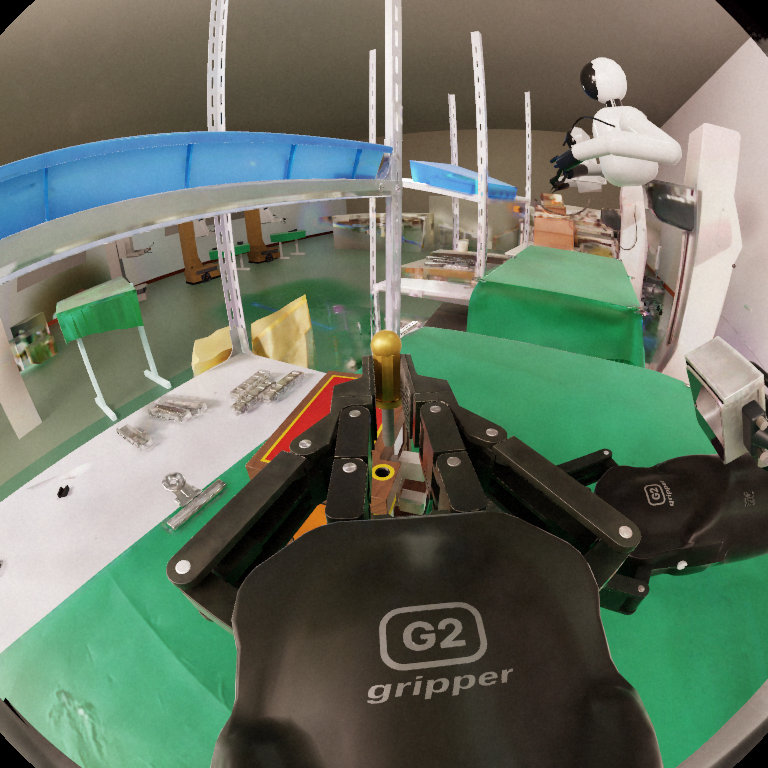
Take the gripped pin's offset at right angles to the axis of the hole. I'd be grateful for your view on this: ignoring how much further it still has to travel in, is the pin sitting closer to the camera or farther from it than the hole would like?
closer

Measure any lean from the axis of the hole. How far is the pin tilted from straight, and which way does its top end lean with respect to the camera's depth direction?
7 degrees, top end away from the camera

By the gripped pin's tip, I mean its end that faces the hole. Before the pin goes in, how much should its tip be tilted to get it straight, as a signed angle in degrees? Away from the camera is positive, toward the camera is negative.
+7°

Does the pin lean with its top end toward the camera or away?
away

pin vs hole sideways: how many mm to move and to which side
4.0 mm, left

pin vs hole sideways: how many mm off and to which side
4.0 mm, right
